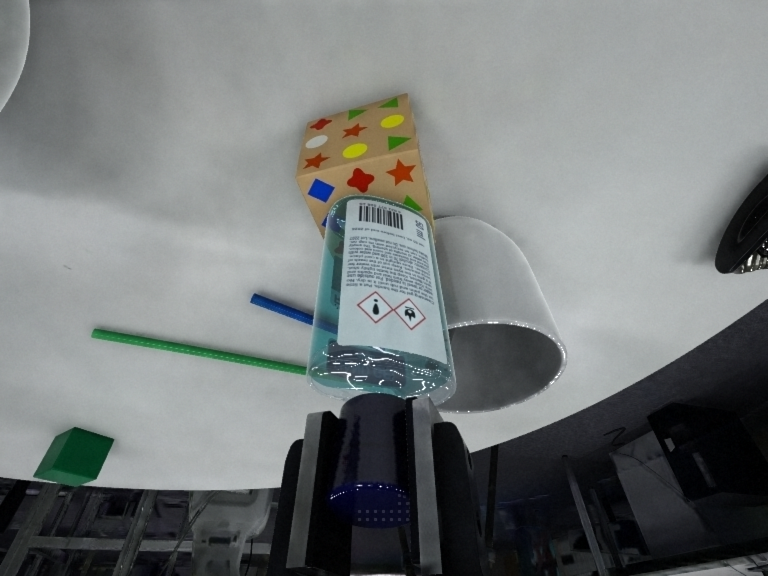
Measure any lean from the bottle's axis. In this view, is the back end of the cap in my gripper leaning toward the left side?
Yes

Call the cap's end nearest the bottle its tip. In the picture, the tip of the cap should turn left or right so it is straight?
left

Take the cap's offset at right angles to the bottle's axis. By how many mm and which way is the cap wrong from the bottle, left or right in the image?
2 mm left

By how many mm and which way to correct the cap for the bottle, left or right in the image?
2 mm right

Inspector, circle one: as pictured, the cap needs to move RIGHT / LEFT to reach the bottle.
Right

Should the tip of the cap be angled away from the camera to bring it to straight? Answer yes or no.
no
